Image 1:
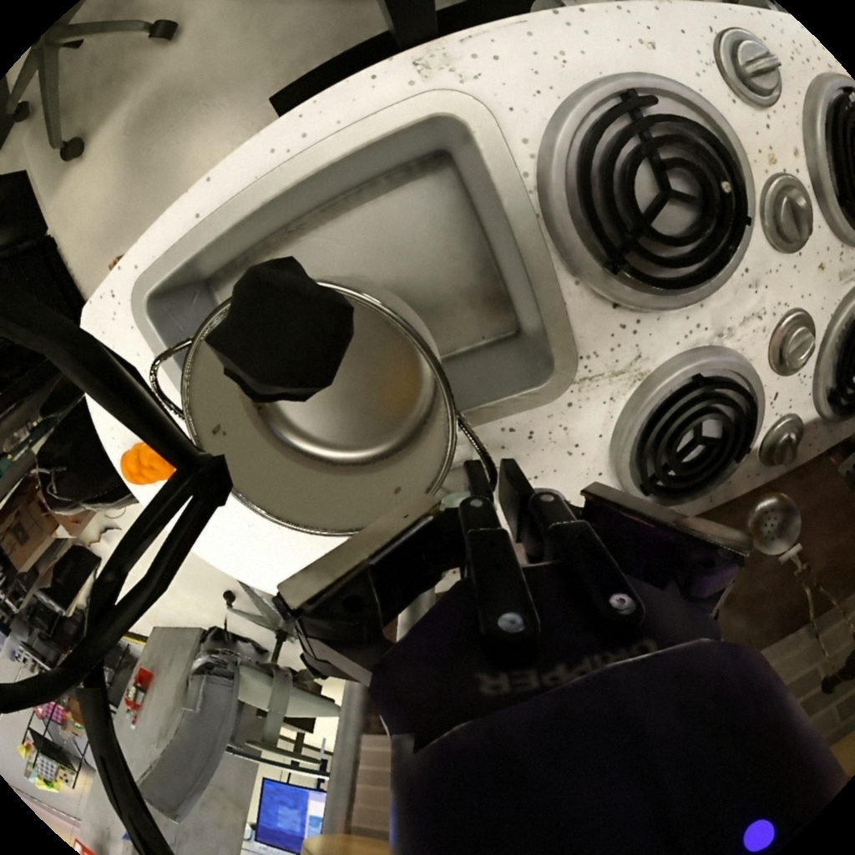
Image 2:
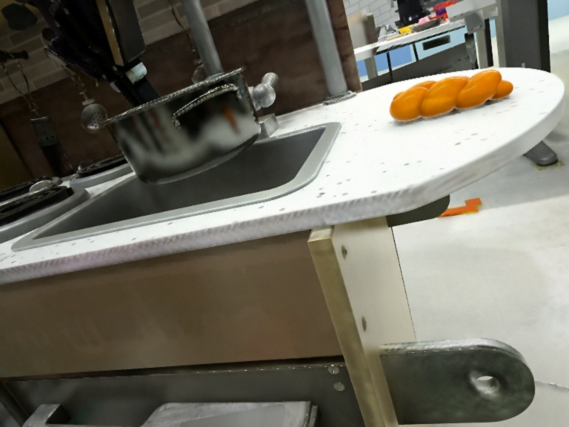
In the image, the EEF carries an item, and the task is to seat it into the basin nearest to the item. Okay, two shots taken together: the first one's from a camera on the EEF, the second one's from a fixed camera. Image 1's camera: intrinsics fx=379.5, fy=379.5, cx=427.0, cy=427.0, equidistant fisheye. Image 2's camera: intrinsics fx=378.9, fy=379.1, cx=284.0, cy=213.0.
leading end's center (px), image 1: [339, 376]
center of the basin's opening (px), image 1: [325, 328]
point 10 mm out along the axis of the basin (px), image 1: [319, 335]
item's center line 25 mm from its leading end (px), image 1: [327, 395]
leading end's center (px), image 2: [204, 159]
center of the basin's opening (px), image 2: [189, 177]
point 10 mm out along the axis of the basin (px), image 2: [185, 166]
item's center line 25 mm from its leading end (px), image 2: [192, 133]
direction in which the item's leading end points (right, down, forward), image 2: [0.34, 0.86, 0.39]
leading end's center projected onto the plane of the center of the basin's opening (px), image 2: [206, 166]
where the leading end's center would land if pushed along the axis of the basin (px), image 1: [342, 371]

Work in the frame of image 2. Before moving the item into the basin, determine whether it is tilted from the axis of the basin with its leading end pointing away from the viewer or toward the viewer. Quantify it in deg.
away, 1.8°

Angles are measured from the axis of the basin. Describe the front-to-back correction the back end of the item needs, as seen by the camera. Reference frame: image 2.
Leaning away from the camera

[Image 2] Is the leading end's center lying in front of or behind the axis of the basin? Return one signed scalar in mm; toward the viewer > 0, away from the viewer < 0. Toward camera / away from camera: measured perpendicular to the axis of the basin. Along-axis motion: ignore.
-21.5

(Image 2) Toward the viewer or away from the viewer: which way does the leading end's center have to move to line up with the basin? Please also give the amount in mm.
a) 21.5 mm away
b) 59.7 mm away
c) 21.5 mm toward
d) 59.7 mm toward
c

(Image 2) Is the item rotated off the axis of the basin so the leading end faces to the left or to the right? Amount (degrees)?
right, 3.1°

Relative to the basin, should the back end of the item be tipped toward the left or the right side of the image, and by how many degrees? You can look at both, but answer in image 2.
Toward the right side, 3.1 degrees

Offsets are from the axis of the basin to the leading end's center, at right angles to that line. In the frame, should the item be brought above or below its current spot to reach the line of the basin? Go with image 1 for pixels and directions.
Above

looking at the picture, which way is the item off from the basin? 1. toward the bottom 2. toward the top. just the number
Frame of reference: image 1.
1
